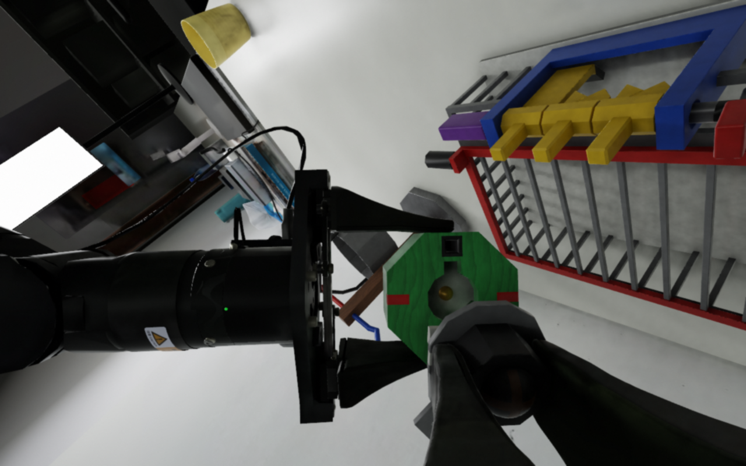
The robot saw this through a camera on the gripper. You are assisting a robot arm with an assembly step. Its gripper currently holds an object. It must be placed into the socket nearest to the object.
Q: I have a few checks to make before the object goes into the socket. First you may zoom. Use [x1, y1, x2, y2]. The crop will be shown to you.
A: [320, 160, 590, 430]
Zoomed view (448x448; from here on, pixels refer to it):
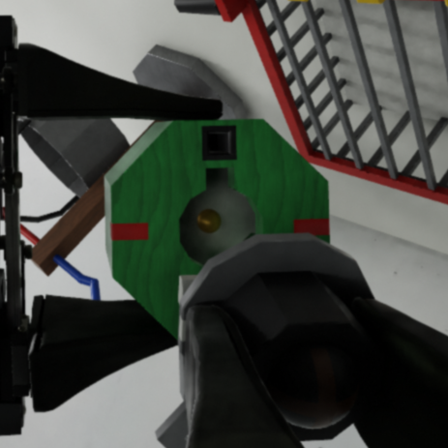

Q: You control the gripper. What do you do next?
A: Swing the object's rear end 18° toward the top of the picture, pivoting on its leading end. Shift the object 3 mm to the right and 6 mm toward the top of the picture. Then push it straight in.
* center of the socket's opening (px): [220, 229]
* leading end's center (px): [252, 282]
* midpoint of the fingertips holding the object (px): [280, 342]
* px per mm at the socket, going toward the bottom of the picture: 3.3
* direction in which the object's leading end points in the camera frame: [-0.05, -0.29, 0.95]
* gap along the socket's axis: 38 mm
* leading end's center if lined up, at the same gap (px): [263, 258]
